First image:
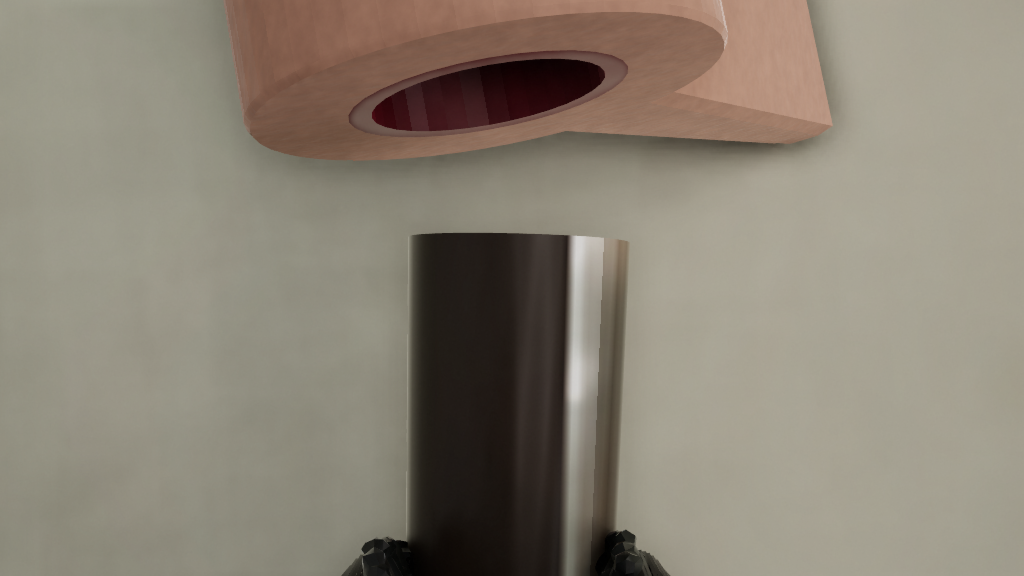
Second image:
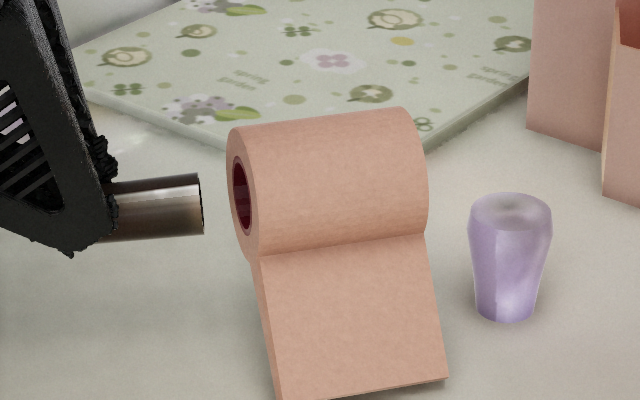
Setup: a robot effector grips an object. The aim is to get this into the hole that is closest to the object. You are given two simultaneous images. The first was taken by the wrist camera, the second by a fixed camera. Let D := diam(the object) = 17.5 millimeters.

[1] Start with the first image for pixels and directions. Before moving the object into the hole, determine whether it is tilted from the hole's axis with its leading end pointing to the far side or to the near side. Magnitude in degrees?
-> 4° to the near side
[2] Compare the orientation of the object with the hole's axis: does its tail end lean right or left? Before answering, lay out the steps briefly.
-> Leading end at (519, 240)
20 mm back along its center line: (512, 493)
If it were straight, that would be at (565, 491)
The difference has a component of 52.9 px left
At about 12.76 px/mm, that's 52.9 / 12.76 = 4.1 mm
Its tail end leans asin(4.1 / 20) = 12° that way, so its leading end points right
Answer: left
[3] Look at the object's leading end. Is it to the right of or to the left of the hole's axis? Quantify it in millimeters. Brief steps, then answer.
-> Leading end at (519, 240), hole at (488, 97)
Gap along the axis ≈ 11.6 mm
Pushed straight in, it lands at (492, 98)
Its miss has a component of 3.8 px right
Scale that way ≈ 12.51 px/mm
Offset = 3.8 / 12.51 = 0.3 mm
Answer: 0.3 mm right
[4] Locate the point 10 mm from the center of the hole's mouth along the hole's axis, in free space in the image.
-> (511, 219)
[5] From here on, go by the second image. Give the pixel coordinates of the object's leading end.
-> (201, 203)
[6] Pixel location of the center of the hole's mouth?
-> (241, 195)
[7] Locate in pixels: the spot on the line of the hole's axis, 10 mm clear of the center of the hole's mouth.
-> (206, 200)
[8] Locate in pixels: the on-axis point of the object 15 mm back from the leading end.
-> (146, 209)
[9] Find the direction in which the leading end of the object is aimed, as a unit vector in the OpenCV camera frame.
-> [0.99, -0.11, 0.03]
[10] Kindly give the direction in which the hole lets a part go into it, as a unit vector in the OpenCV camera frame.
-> [0.96, -0.13, 0.25]
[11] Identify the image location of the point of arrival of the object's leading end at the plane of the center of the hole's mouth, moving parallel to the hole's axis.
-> (242, 197)
